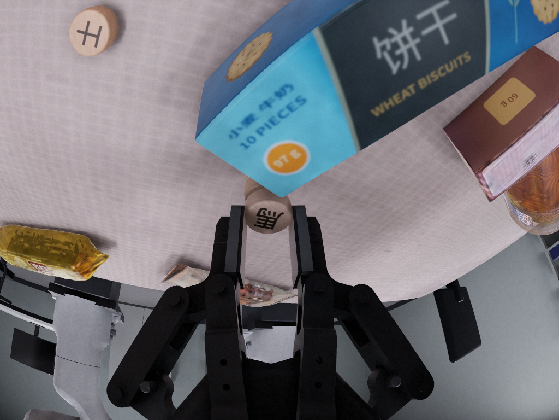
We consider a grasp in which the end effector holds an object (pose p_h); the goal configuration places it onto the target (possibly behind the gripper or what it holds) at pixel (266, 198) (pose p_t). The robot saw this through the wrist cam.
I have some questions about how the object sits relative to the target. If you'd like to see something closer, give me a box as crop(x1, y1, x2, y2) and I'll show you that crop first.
crop(210, 140, 310, 240)
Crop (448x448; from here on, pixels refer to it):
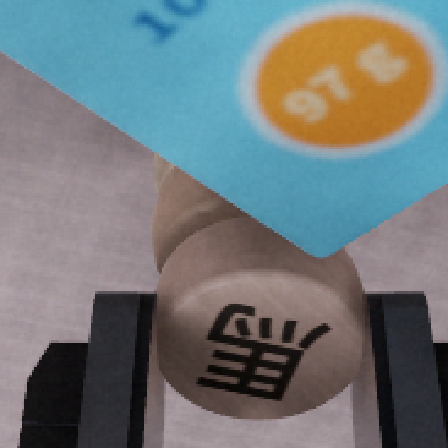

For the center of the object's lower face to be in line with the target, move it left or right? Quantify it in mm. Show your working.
Leading end at (259, 290), target at (252, 262)
Gap along the axis ≈ 6.5 mm
Pushed straight on, it lands at (256, 249)
Its miss has a component of 5.3 px right
Scale that way ≈ 8.04 px/mm
Offset = 5.3 / 8.04 = 0.7 mm
Answer: Left, 0.7 mm

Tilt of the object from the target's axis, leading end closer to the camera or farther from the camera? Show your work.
Leading end at (259, 290)
10 mm back along its center line: (260, 350)
If it were straight, that would be at (263, 359)
The difference has a component of 8.1 px closer to the camera
At about 4.98 px/mm, that's 8.1 / 4.98 = 1.6 mm
Its tail end leans asin(1.6 / 10) = 9° that way, so its leading end points farther from the camera
Answer: Farther

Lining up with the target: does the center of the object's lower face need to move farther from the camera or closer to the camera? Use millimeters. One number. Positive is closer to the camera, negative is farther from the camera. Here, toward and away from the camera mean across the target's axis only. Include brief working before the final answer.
Leading end at (259, 290), target at (252, 262)
Gap along the axis ≈ 6.5 mm
Pushed straight on, it lands at (256, 249)
Its miss has a component of 13.3 px closer to the camera
Scale that way ≈ 5.13 px/mm
Offset = 13.3 / 5.13 = 2.6 mm
Answer: -2.6

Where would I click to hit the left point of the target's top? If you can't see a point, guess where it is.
(154, 268)

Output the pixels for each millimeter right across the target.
8.0

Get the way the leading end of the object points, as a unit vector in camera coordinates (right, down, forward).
[-0.05, -0.69, 0.72]

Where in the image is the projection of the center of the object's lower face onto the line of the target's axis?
(254, 304)

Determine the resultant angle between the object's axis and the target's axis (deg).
9°
